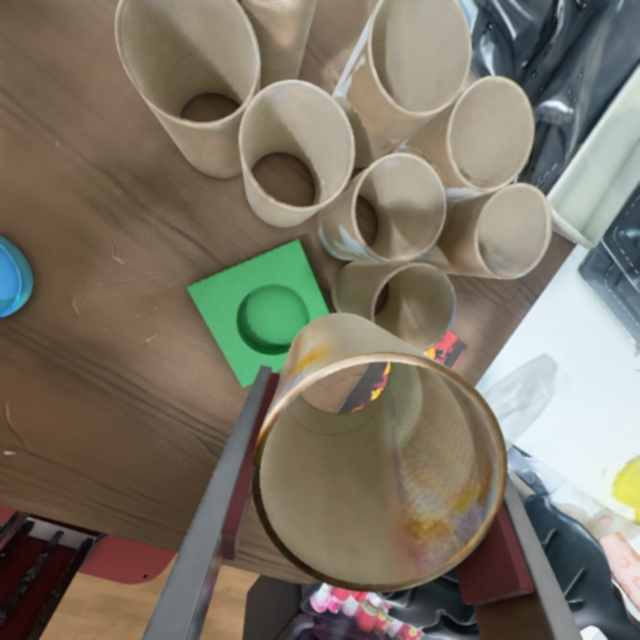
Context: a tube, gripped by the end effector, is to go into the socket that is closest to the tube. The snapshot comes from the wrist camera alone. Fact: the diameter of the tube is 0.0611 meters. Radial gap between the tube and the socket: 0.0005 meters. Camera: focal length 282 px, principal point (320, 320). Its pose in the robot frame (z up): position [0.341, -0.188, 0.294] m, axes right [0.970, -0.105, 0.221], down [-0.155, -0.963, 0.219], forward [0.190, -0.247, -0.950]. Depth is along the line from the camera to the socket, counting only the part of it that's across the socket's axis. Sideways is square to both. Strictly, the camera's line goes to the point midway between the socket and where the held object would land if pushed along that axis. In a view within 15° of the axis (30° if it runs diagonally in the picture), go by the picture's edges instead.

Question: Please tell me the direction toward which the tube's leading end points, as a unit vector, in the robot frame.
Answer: [0.18, -0.13, -0.98]
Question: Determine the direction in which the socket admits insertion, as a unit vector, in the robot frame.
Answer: [0.00, 0.00, -1.00]
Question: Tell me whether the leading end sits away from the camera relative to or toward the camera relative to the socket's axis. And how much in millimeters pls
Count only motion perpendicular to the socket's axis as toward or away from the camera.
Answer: Away, 20.7 mm
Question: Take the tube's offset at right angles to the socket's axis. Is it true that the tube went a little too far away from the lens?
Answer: Yes
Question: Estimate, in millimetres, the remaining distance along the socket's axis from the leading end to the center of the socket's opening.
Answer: Can't tell exactly from nearly end-on: about 79 to 104 mm. A side view would help.
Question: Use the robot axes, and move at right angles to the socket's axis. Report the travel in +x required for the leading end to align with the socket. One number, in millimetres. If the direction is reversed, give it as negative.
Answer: -30.4
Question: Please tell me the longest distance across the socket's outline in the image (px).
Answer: 74 px
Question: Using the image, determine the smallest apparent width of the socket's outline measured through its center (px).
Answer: 71 px
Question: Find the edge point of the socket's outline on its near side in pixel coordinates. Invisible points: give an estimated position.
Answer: (255, 288)
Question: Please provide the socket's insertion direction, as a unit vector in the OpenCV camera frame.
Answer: [-0.22, -0.22, 0.95]
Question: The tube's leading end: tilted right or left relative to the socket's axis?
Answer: Right
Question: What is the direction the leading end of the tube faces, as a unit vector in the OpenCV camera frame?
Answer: [-0.03, -0.12, 0.99]
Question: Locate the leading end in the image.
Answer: (340, 365)
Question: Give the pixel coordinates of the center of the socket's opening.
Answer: (274, 320)
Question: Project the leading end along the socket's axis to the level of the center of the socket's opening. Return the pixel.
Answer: (310, 327)
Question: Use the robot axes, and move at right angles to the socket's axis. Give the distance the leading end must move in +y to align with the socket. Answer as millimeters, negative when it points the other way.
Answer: 10.7
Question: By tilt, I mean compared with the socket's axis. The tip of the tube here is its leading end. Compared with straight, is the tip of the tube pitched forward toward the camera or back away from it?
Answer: The tip is pitched back away from the camera.
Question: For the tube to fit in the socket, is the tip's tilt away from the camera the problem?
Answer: Yes
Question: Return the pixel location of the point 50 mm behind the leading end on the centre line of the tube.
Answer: (353, 401)
